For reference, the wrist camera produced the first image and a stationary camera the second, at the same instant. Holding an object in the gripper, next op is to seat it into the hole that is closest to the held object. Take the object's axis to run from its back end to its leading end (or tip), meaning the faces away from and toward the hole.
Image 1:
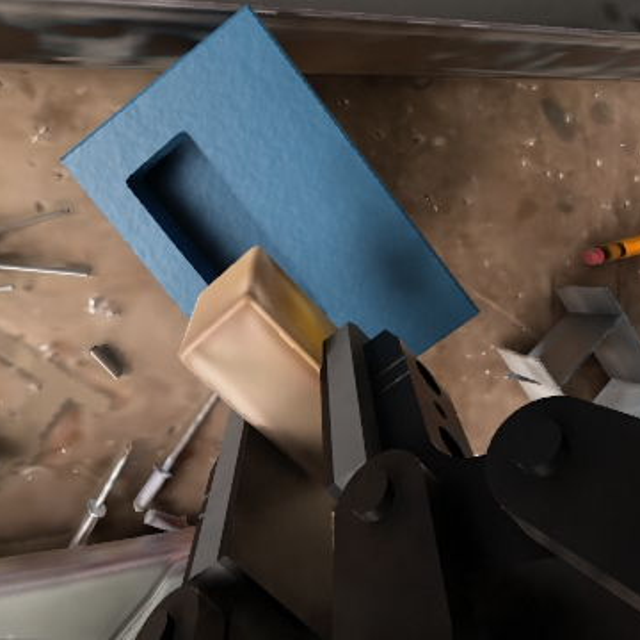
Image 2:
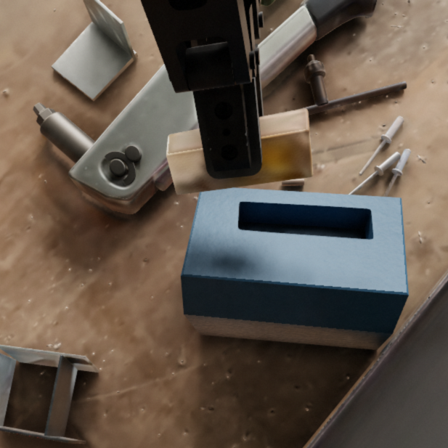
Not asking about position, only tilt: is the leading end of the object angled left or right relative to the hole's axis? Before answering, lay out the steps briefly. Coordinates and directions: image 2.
Leading end at x=242, y=176
10 mm back along its center line: x=238, y=155
If it were straight, that would be at x=243, y=156
The difference has a component of 4.7 px left
At about 2.42 px/mm, that's 4.7 / 2.42 = 1.9 mm
Its back end leans asin(1.9 / 10) = 11° that way, so its leading end points right
Answer: Right
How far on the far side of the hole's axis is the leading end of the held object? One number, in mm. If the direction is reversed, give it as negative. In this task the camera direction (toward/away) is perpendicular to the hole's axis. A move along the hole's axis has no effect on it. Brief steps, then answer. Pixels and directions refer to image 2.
Image 2: leading end at x=242, y=176, hole at x=304, y=219
Image 1: leading end at x=322, y=364, hole at x=229, y=251
Let g be the gap along the axis, d the offset away from image 2's camera, and s the offset to the right in image 2
s ≈ -29.2 mm
In image 2 it looks 14.8 mm out along the axis: 0.76 g + 0.65 d + 0.04 s = 14.8
In image 1 it looks 5.4 mm out along the axis: 0.27 g + 0.95 d - 0.18 s = 5.4
Solving: g = 27.6 mm, d = -7.7 mm
Answer: -7.7
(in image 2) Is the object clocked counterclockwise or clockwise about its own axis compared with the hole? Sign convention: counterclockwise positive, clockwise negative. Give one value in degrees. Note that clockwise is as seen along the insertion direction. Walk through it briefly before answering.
Across its leading end, its midline runs from x=176, y=185 to x=312, y=166
Matched to the hole, that would run from x=176, y=184 to x=312, y=168
So it's rolled about 2° counterclockwise
Answer: 2
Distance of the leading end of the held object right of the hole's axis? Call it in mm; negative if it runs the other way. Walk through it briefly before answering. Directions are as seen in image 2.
Leading end at x=242, y=176, hole at x=304, y=219
Gap along the axis ≈ 27.8 mm
Pushed straight in, it lands at x=240, y=226
Its miss has a component of 62.8 px left
Scale that way ≈ 2.15 px/mm
Offset = 62.8 / 2.15 = 29.2 mm
Answer: -29.2
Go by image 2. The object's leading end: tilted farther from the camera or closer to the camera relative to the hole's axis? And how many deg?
Closer, 5 degrees
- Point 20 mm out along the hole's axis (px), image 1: x=213, y=269
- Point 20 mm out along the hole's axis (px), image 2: x=309, y=183
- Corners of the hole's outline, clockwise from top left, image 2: x=240, y=200, x=372, y=208, x=373, y=239, x=235, y=229
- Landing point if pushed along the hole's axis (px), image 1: x=323, y=320
